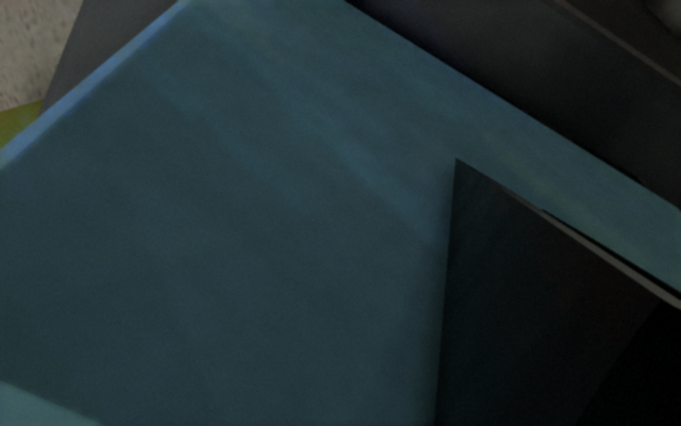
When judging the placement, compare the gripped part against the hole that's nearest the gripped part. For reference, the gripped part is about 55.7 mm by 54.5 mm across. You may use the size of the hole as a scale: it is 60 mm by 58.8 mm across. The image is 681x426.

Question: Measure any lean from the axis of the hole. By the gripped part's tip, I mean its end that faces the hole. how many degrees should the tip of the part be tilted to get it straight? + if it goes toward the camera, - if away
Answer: +2.2°
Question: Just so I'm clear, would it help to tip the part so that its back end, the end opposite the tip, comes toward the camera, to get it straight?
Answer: No
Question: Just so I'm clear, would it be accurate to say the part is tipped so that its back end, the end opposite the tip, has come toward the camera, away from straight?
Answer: Yes
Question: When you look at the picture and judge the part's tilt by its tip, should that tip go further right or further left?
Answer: The tip should go further left.
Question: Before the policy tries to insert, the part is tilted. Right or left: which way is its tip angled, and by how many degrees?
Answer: Right, 5.8 degrees
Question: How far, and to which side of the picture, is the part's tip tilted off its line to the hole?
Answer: 5.8° to the right
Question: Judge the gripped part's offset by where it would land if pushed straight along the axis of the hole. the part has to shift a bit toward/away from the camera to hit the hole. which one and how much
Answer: away, 4.2 mm
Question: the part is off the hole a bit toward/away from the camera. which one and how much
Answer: toward, 4.2 mm
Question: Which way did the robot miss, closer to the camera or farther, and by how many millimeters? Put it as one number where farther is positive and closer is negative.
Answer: -4.2 mm
